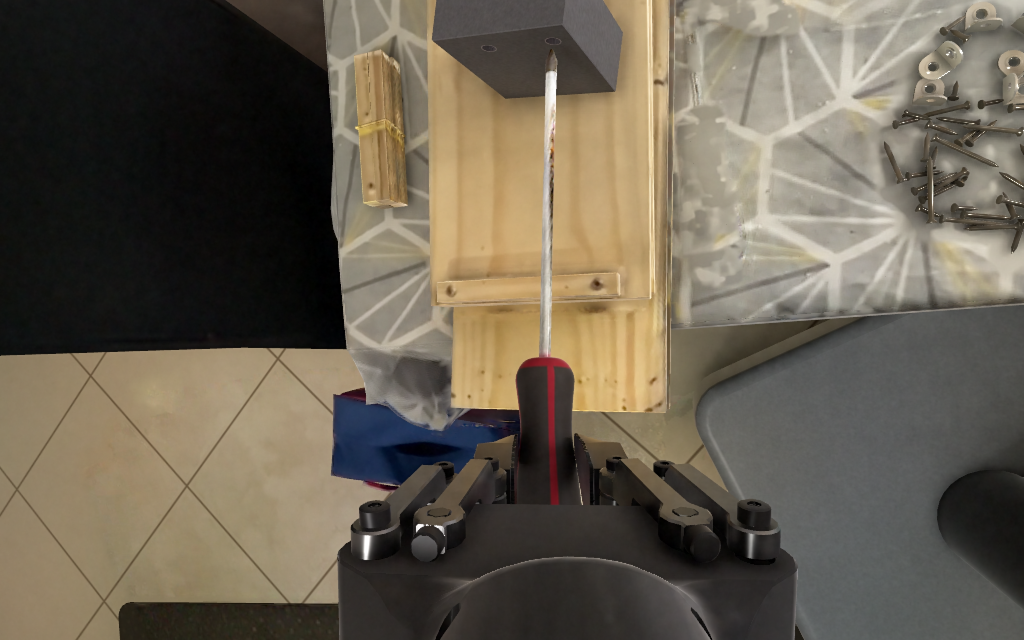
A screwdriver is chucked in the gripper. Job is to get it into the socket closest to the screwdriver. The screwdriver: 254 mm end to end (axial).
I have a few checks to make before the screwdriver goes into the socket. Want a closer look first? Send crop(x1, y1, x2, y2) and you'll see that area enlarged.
crop(490, 10, 590, 110)
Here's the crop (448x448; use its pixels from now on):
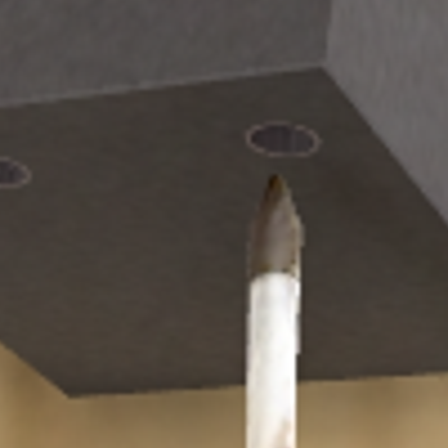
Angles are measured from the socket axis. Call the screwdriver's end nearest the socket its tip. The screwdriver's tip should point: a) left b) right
b
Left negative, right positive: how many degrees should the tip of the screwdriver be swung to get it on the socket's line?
6°
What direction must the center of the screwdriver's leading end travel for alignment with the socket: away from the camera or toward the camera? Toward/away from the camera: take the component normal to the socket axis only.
away
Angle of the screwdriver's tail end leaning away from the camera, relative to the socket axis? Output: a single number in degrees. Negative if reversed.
-15
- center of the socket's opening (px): (282, 139)
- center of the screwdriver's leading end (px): (275, 179)
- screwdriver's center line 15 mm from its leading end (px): (276, 306)
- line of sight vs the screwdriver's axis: 52 degrees
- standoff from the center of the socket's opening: 0.57 cm
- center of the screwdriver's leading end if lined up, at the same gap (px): (275, 194)
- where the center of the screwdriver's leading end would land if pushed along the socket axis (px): (282, 123)
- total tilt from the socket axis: 16 degrees
